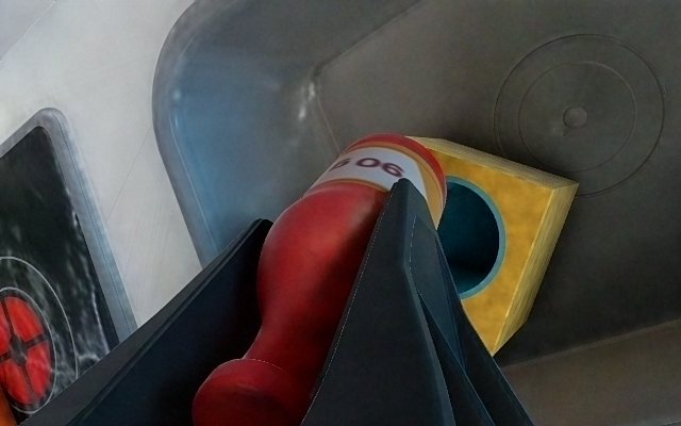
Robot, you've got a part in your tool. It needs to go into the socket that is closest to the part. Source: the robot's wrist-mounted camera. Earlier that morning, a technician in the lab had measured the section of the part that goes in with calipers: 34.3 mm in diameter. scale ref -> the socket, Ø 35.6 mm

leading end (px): [389, 187]
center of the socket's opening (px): [442, 238]
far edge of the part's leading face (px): [338, 202]
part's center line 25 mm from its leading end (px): [369, 221]
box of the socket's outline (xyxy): [390, 181, 499, 294]
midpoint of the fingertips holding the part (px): [332, 209]
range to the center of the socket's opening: 18.1 cm
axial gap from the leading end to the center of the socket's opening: 1.6 cm
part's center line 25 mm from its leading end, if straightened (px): [347, 192]
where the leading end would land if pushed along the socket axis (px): [410, 185]

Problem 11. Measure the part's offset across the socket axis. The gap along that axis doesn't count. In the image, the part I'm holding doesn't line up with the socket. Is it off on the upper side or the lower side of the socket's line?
upper

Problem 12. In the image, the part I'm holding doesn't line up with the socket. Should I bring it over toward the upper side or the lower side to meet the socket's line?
lower

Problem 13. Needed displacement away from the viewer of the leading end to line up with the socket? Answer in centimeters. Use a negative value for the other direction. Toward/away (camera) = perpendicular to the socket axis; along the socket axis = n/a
-0.7

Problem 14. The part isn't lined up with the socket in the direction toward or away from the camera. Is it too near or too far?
Too far

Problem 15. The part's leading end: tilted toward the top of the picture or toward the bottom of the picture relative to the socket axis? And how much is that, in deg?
20 deg up

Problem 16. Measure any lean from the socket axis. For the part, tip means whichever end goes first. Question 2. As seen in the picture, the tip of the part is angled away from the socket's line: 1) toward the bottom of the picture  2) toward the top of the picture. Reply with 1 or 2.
2

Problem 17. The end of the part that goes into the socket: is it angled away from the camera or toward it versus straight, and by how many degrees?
Away from the camera, 9°

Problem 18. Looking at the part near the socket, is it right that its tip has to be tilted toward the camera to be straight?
Yes
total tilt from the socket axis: 22 deg
